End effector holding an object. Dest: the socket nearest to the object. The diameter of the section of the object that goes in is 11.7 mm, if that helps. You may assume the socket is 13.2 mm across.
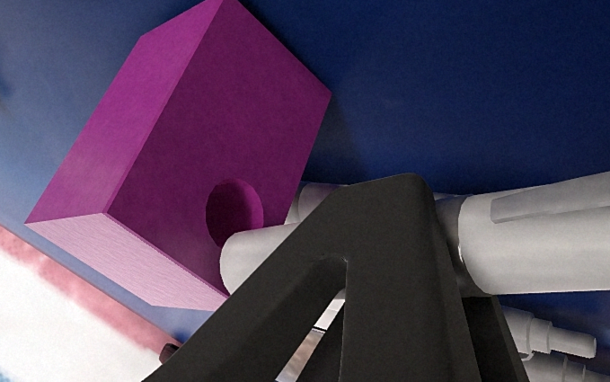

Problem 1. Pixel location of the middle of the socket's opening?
(235, 215)

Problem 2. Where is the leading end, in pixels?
(245, 266)

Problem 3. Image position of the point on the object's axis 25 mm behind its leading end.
(367, 253)

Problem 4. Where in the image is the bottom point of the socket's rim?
(237, 254)

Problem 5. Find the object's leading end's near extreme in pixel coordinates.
(219, 268)

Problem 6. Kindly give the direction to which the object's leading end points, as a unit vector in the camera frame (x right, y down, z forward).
[-0.66, 0.27, 0.70]

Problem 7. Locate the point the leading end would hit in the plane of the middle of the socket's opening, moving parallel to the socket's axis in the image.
(237, 266)

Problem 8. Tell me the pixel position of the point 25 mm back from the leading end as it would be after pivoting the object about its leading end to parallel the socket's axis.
(362, 266)

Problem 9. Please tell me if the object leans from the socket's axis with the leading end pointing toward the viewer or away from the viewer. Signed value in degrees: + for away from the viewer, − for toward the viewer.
-3

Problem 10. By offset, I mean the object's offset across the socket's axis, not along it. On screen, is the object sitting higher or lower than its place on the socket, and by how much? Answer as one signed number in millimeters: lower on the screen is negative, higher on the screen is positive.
-8 mm

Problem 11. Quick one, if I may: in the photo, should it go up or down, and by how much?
Up, 8 mm

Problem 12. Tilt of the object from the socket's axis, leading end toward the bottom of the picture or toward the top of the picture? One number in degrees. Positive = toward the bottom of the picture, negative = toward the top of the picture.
4

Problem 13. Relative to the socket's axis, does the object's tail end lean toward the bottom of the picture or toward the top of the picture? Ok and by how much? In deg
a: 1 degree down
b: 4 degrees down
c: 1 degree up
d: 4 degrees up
d
